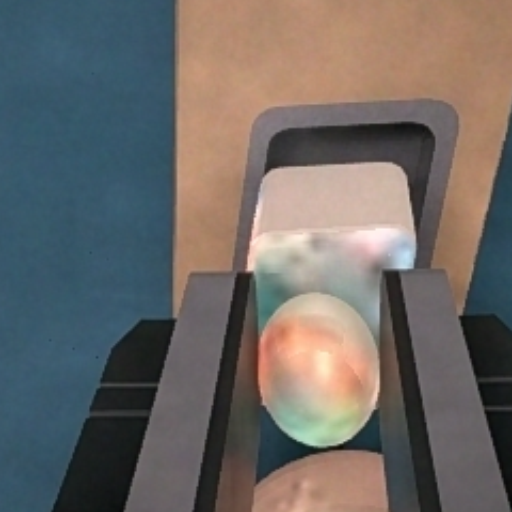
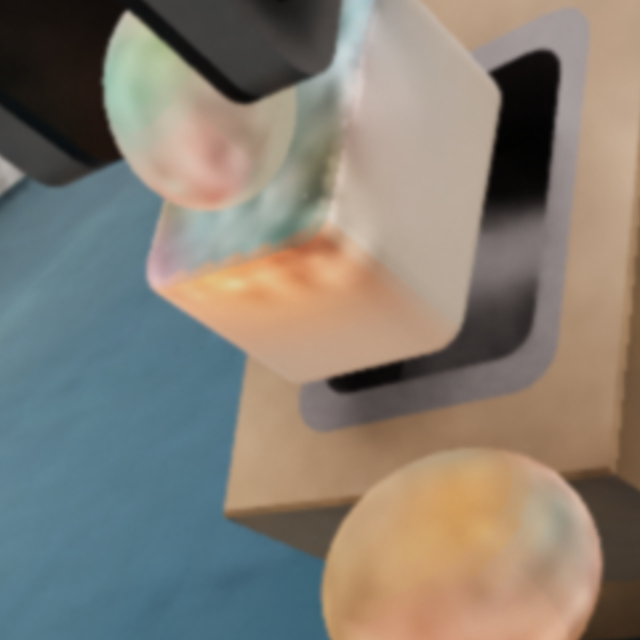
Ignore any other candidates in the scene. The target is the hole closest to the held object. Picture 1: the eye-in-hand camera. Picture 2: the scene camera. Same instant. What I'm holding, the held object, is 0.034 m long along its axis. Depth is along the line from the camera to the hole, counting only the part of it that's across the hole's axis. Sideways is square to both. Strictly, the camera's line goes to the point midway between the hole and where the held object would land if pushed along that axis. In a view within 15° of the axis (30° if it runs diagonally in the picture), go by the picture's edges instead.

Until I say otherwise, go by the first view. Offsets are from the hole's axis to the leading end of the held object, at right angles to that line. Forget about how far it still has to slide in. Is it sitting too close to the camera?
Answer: No
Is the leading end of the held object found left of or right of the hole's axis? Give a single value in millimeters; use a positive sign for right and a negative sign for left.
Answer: -2.2
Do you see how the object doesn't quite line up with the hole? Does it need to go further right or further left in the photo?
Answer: It needs to go further right.
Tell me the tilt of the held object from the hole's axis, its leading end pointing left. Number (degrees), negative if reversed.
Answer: 0
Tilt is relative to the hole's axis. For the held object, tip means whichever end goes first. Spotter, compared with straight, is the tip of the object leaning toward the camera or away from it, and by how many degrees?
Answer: Away from the camera, 4°
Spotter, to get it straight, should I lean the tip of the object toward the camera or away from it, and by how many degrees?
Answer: Toward the camera, 4°
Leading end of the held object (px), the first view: (321, 244)
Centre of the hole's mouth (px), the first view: (337, 214)
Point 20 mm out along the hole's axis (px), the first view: (337, 301)
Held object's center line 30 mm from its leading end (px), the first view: (316, 379)
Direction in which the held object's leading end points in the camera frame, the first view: [0.01, -0.48, 0.88]
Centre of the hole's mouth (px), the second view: (438, 224)
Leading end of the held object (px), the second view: (396, 240)
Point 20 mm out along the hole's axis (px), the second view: (301, 118)
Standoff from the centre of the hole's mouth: 3.5 mm
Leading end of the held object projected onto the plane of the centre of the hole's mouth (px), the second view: (418, 256)
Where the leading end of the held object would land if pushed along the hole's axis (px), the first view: (321, 230)
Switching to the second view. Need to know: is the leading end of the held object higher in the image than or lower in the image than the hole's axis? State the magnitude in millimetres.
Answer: Lower, 3.5 mm
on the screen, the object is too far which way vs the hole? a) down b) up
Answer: a
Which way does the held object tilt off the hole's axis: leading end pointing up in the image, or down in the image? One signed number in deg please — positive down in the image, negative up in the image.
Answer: 3
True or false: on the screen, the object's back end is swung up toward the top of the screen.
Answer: True
